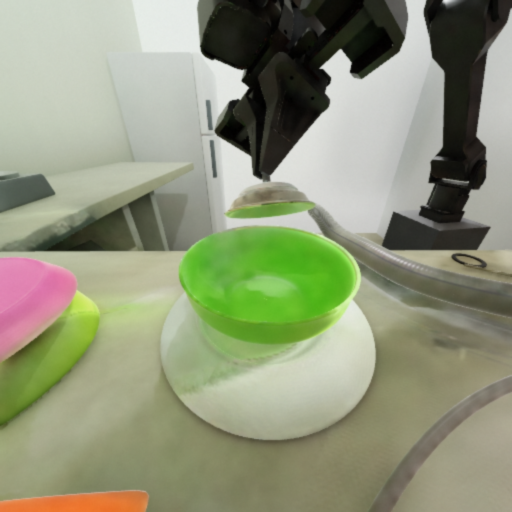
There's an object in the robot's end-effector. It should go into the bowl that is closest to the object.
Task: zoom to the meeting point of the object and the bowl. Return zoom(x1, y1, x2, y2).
zoom(120, 120, 430, 430)
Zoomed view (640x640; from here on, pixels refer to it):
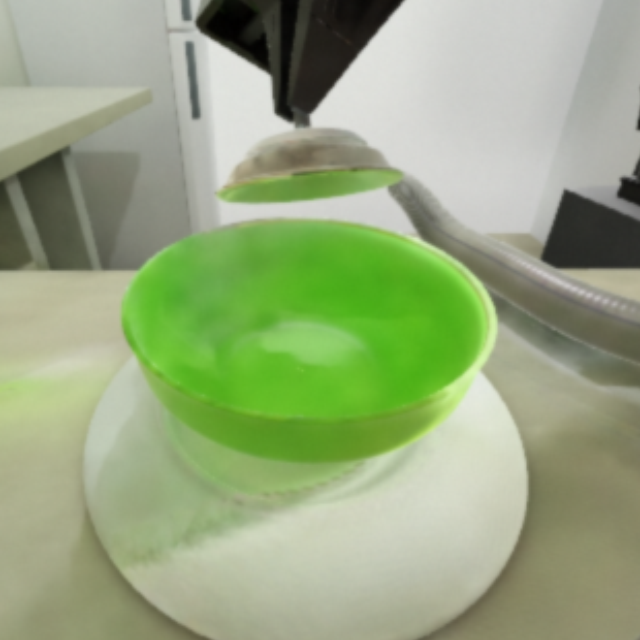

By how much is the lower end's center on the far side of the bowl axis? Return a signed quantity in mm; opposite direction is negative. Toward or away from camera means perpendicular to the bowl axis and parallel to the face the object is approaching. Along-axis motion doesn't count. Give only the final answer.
17.7

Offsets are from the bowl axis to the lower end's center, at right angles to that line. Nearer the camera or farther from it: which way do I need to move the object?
Nearer the camera.

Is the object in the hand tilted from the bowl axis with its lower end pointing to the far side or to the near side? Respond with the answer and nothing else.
near side

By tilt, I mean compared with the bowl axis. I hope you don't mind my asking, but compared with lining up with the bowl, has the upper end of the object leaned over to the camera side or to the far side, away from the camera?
Far side

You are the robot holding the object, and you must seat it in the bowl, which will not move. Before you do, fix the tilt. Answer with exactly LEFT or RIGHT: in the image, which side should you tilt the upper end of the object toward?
RIGHT

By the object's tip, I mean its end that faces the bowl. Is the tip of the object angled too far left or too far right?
Too far right

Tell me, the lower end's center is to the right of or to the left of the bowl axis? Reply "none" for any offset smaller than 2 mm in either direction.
none
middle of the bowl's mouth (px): (305, 284)
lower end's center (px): (308, 190)
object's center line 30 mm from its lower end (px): (302, 121)
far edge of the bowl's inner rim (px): (308, 220)
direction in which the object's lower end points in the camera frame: [0.10, 0.99, 0.07]
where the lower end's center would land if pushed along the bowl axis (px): (305, 266)
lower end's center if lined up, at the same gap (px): (308, 204)
